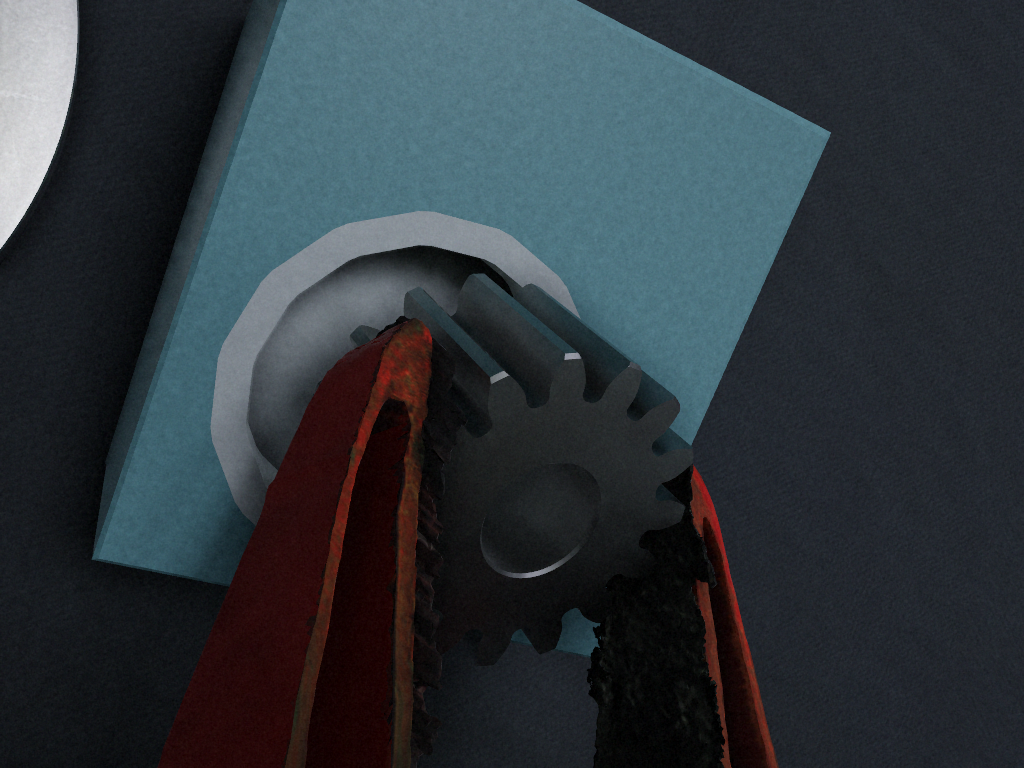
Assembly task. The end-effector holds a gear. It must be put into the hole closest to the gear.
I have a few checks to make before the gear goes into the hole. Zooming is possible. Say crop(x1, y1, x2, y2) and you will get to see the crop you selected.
crop(160, 70, 760, 670)
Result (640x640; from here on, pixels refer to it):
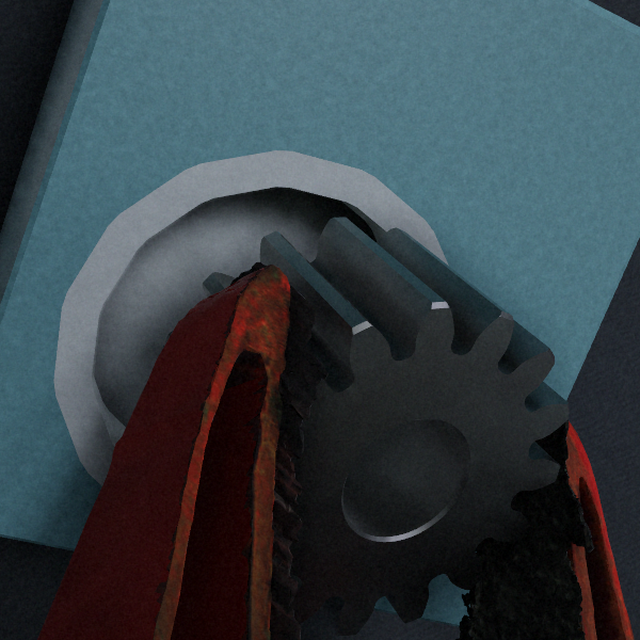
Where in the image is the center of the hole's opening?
(272, 360)
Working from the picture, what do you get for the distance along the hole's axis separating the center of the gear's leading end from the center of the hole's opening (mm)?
4.6
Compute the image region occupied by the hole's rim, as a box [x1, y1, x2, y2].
[92, 187, 432, 516]
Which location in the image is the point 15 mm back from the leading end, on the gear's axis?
(367, 433)
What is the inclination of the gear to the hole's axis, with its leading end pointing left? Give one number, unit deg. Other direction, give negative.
+8
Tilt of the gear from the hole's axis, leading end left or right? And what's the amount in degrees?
8° left
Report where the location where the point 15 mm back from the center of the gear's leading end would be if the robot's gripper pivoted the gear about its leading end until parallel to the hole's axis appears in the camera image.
(351, 416)
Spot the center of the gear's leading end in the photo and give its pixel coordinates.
(316, 373)
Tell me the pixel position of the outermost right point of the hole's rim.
(434, 342)
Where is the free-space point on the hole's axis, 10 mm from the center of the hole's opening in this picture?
(290, 387)
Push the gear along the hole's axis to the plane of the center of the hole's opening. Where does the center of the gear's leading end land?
(307, 361)
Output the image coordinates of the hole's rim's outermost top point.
(266, 187)
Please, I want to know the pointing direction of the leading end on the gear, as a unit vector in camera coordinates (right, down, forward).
[-0.44, -0.44, 0.79]
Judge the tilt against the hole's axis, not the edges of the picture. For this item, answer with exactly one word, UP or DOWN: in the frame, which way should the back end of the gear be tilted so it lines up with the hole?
UP
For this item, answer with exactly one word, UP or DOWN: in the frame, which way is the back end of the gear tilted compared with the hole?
DOWN
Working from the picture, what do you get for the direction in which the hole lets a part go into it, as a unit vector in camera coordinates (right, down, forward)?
[-0.32, -0.30, 0.90]
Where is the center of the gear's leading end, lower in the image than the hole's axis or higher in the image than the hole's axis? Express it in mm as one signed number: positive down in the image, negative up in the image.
+0.7
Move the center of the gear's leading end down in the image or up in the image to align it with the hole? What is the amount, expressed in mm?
0.7 mm up
